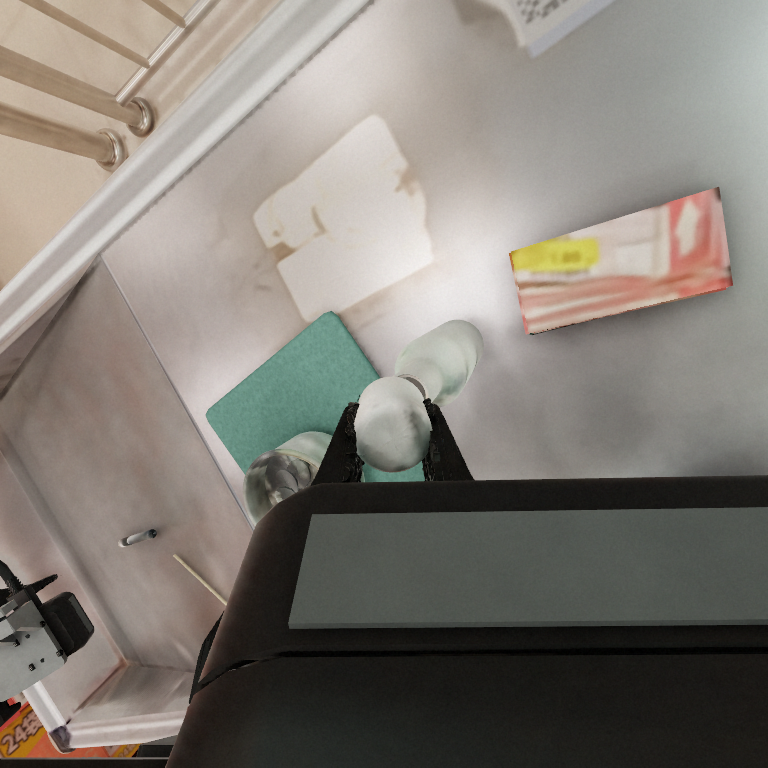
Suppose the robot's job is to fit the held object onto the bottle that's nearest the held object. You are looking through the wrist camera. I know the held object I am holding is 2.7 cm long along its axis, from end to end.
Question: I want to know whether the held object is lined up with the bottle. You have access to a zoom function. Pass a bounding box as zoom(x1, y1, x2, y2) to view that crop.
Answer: zoom(300, 340, 450, 490)
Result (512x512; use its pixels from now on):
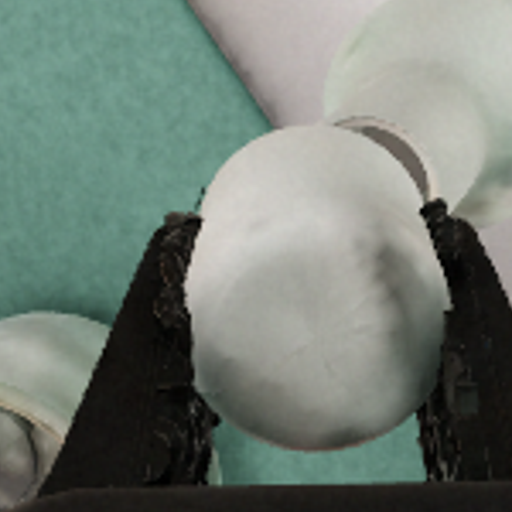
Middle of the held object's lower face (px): [312, 236]
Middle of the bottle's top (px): [366, 188]
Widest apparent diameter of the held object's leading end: 230 px
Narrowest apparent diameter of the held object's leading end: 217 px
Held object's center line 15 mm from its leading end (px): [314, 288]
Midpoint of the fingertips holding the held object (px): [313, 246]
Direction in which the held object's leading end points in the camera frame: [0.01, -0.26, 0.97]
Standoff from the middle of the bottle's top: 20 mm
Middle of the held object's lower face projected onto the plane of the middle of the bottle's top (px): [365, 185]
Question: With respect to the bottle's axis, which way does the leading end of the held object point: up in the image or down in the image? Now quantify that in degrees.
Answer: 0 degrees
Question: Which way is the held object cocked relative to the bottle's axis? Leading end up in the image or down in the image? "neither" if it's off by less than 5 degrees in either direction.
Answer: neither
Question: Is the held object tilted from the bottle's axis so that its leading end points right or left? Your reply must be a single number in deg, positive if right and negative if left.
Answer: -18
